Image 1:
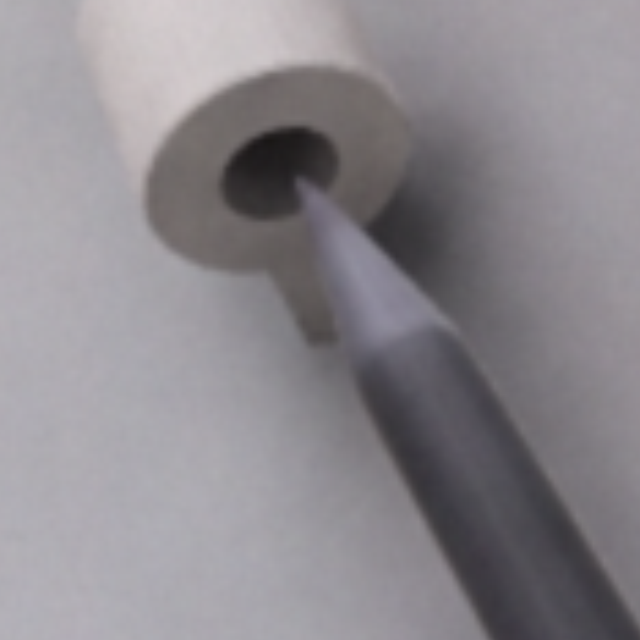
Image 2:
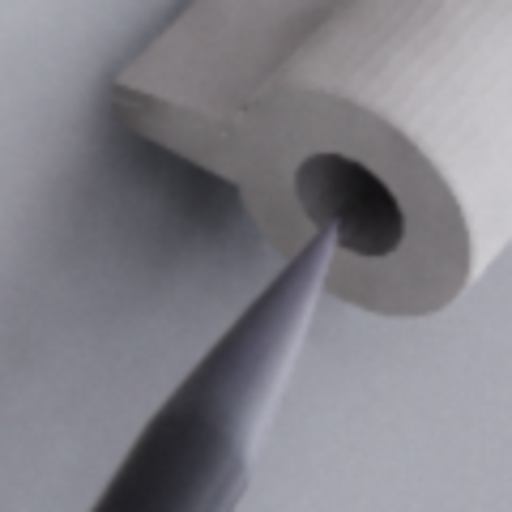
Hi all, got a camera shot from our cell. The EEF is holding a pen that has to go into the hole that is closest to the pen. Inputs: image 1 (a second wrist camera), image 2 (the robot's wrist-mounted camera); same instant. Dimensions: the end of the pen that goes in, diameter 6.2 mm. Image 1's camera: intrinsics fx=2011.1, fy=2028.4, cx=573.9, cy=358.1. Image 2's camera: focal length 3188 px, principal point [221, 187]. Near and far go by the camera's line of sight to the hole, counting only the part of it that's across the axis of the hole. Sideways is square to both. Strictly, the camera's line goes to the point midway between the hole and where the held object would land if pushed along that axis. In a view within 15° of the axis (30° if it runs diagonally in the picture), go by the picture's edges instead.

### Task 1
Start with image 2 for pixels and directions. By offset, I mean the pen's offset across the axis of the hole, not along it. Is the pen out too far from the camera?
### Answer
Yes

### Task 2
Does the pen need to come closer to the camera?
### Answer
Yes.

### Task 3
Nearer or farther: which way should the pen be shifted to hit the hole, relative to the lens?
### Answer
Nearer

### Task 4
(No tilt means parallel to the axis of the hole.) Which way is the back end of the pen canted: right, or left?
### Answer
It's canted right.
